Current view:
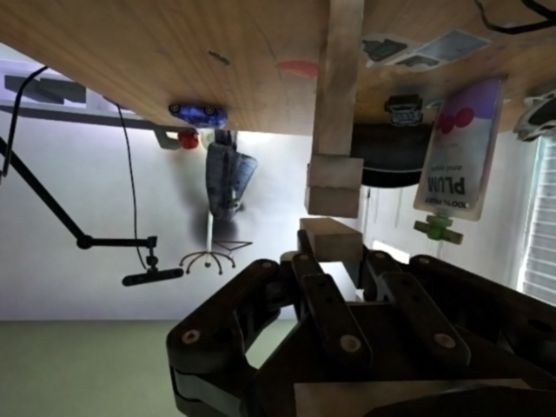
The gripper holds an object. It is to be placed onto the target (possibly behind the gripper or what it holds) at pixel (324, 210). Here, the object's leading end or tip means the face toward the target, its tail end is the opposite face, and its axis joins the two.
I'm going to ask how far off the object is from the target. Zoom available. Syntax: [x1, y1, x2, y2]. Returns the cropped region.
[260, 170, 370, 280]
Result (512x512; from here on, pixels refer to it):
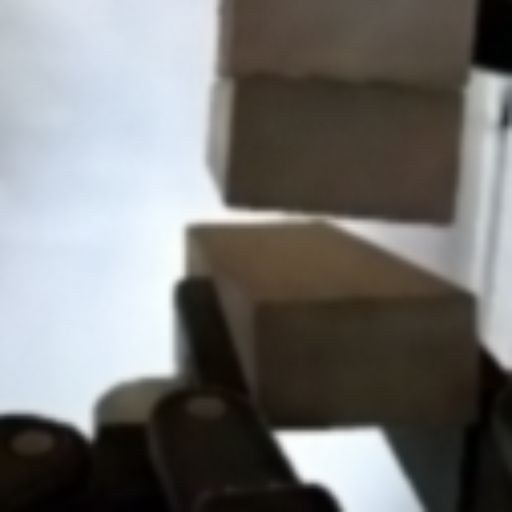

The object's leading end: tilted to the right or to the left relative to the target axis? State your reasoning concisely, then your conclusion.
Leading end at (298, 250)
10 mm back along its center line: (300, 321)
If it were straight, that would be at (292, 321)
The difference has a component of 7.6 px to the right
At about 7.24 px/mm, that's 7.6 / 7.24 = 1.0 mm
Its tail end leans asin(1.0 / 10) = 6° that way, so its leading end points to the left
Answer: left

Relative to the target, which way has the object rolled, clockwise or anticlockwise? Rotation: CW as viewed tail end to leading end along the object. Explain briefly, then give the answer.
Across its leading end, its midline runs from (210, 253) to (385, 247)
Matched to the target, that would run from (210, 252) to (387, 248)
So it's rolled about 5° clockwise
Answer: clockwise
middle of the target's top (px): (300, 190)
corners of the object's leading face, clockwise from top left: (183, 223), (326, 218), (480, 293), (253, 301)
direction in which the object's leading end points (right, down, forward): [-0.03, -1.00, -0.07]
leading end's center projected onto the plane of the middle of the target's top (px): (303, 190)
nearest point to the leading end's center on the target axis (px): (295, 250)
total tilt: 6°
